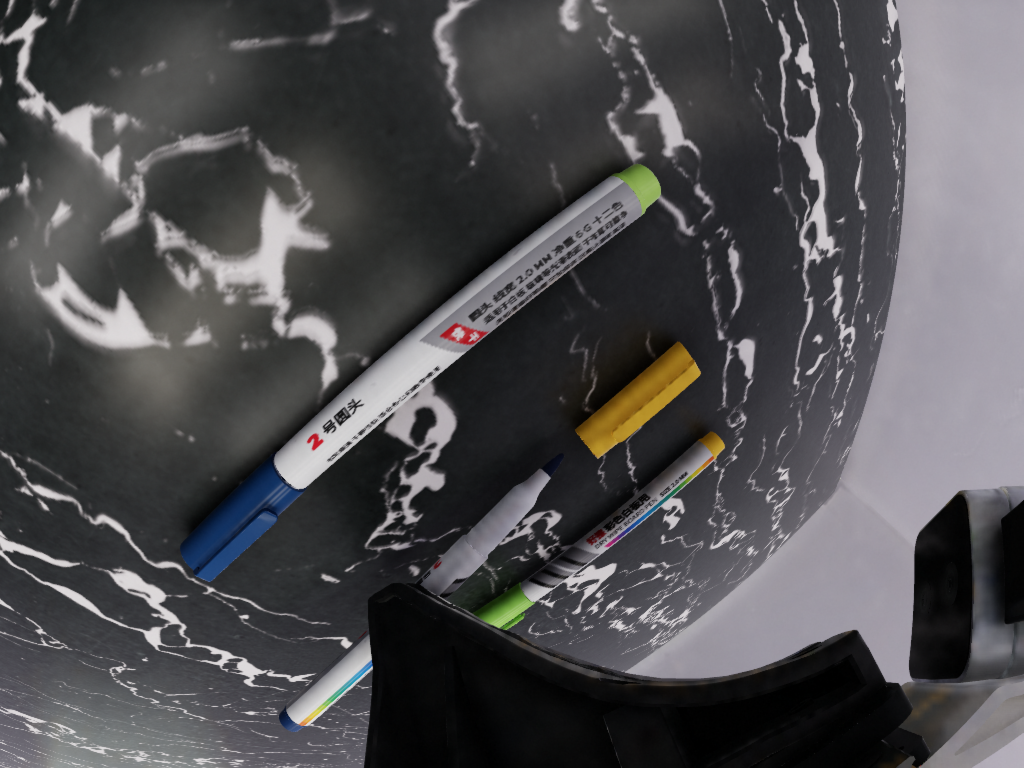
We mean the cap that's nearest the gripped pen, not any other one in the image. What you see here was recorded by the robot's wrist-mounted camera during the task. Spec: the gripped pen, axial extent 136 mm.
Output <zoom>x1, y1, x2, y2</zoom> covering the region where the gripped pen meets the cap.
<zoom>470, 400, 610, 540</zoom>
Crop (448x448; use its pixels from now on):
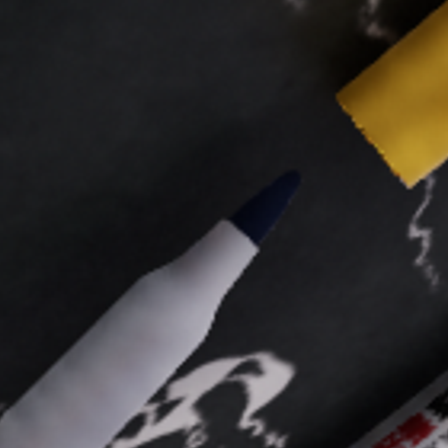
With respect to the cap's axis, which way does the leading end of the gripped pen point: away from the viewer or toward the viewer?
away
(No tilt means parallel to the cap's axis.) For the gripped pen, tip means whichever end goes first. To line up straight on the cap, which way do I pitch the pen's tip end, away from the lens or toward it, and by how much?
Toward the lens, 6°
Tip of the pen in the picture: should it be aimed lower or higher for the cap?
lower
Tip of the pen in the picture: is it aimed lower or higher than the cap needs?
higher
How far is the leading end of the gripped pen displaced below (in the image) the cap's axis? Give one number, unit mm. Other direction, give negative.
-2.0
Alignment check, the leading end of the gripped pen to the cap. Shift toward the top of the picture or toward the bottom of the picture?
down
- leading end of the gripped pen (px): (298, 171)
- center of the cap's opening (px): (371, 142)
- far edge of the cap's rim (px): (370, 142)
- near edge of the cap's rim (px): (372, 142)
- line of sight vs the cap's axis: 89°
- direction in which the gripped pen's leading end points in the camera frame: [0.68, -0.72, 0.11]
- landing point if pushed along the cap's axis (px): (357, 124)
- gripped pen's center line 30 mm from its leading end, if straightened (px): (40, 370)
